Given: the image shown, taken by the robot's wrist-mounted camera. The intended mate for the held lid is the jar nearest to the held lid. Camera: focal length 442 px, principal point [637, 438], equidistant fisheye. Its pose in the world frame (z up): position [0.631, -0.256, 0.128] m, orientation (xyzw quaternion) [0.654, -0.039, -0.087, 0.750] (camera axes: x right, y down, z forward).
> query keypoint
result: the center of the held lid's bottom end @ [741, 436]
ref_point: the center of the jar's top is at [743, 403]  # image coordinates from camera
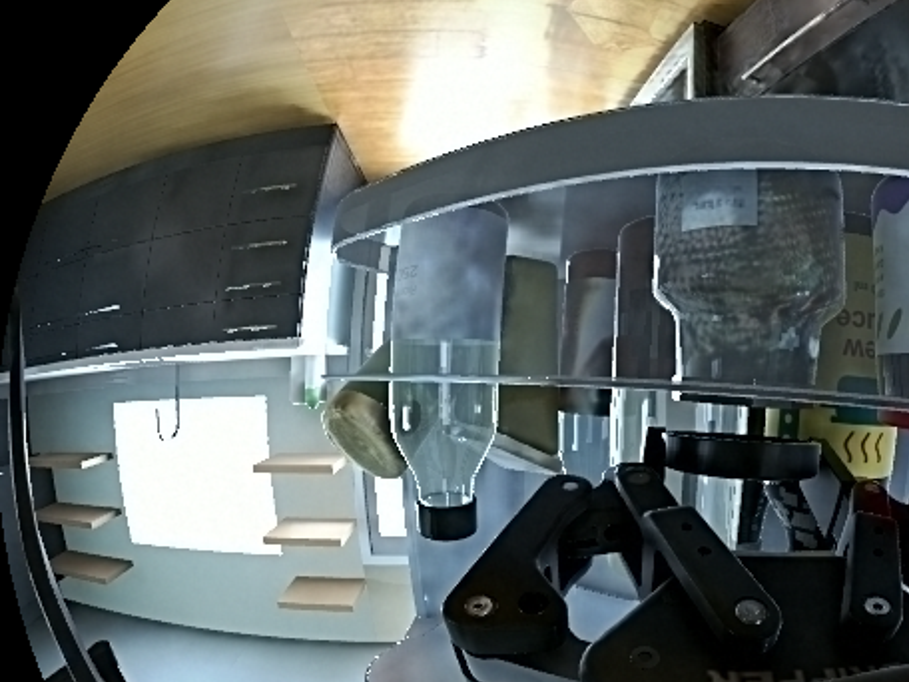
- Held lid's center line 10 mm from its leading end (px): [739, 464]
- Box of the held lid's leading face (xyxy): [660, 430, 821, 444]
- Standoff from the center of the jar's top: 12.2 mm
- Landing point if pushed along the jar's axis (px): [743, 403]

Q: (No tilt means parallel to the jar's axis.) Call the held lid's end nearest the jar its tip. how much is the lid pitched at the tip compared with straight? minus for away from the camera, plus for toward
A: -5°

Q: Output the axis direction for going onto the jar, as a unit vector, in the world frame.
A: [0.00, 0.00, -1.00]

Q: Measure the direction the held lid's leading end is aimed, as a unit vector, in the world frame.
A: [-0.01, -0.08, -1.00]
